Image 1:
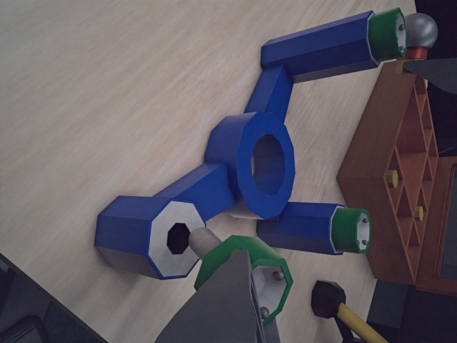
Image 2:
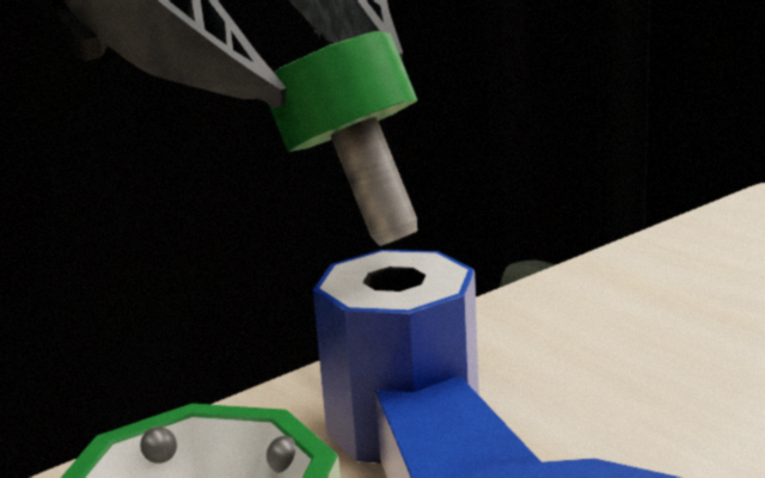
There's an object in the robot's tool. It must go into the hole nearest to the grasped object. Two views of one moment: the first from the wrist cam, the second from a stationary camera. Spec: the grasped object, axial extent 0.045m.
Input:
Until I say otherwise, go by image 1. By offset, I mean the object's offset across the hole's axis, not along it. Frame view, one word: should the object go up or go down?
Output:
down
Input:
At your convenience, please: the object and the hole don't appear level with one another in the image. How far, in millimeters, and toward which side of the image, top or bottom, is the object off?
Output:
Toward the top, 2.0 mm
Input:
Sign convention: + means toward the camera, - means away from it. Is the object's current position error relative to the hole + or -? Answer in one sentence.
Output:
The error is -.
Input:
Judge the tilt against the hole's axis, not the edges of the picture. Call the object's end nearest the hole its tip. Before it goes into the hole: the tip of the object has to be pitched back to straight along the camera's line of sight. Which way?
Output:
Toward the lens
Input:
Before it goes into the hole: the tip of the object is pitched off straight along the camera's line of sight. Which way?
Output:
Away from the lens
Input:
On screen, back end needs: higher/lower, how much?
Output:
Higher, 23.5°
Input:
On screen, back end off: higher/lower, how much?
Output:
Lower, 23.5°
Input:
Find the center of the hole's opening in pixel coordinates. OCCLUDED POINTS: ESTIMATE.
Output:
[178, 238]
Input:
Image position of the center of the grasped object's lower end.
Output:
[198, 236]
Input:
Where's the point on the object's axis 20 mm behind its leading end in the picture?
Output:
[220, 260]
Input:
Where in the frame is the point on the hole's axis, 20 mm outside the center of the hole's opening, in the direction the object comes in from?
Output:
[211, 243]
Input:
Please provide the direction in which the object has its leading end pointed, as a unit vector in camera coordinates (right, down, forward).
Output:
[-0.52, -0.33, 0.79]
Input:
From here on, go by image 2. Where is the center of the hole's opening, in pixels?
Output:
[394, 278]
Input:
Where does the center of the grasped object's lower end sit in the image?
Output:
[398, 238]
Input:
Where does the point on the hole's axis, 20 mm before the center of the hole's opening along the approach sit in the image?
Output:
[389, 199]
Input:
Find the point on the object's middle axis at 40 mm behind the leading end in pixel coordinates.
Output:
[333, 78]
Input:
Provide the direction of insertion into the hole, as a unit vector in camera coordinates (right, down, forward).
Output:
[0.06, 0.93, 0.37]
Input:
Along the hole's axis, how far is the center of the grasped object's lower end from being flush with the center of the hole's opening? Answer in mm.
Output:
10.8 mm
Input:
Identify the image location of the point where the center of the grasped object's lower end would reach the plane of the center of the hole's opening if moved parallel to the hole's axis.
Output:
[401, 281]
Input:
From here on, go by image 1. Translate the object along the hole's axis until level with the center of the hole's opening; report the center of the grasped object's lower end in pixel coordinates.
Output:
[181, 234]
